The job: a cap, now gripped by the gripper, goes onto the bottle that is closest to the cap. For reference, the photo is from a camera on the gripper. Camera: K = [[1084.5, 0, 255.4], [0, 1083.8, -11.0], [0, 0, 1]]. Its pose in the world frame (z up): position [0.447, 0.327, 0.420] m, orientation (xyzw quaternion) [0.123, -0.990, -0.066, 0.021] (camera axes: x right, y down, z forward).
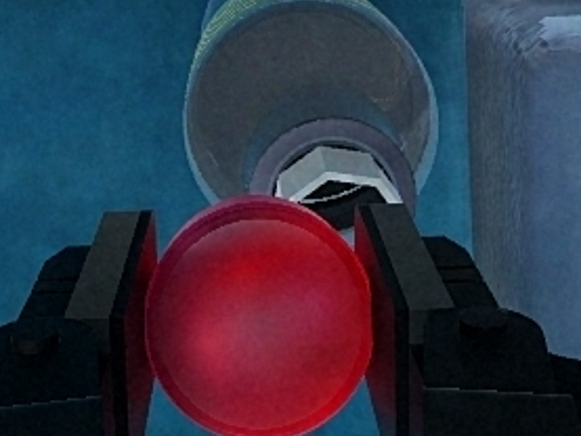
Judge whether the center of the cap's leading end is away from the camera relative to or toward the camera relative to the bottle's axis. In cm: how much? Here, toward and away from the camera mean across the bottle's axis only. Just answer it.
toward, 0.60 cm
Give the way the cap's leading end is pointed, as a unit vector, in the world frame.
[-0.07, 0.26, -0.96]
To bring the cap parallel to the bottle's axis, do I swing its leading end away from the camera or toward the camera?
toward
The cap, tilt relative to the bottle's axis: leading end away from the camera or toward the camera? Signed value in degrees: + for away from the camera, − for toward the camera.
15
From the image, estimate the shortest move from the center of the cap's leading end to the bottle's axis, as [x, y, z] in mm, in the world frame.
[-16.3, -0.7, 0.0]
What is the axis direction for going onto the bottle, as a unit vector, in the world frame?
[0.00, 0.00, -1.00]
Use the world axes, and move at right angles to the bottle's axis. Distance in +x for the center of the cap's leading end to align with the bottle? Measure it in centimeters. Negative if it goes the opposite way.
-1.63
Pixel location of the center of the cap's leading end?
[256, 300]
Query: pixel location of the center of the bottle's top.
[343, 237]
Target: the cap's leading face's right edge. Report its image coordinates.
[358, 281]
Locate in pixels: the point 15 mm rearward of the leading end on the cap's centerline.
[259, 317]
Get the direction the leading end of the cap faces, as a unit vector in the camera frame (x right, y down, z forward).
[-0.02, 0.13, 0.99]
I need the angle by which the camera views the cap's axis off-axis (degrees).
8°
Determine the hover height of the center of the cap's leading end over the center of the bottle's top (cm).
3.32 cm
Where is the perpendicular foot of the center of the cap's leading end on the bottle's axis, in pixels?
[367, 320]
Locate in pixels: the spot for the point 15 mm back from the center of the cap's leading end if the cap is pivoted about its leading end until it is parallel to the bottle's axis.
[259, 348]
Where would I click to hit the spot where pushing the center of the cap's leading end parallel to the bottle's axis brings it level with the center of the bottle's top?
[252, 220]
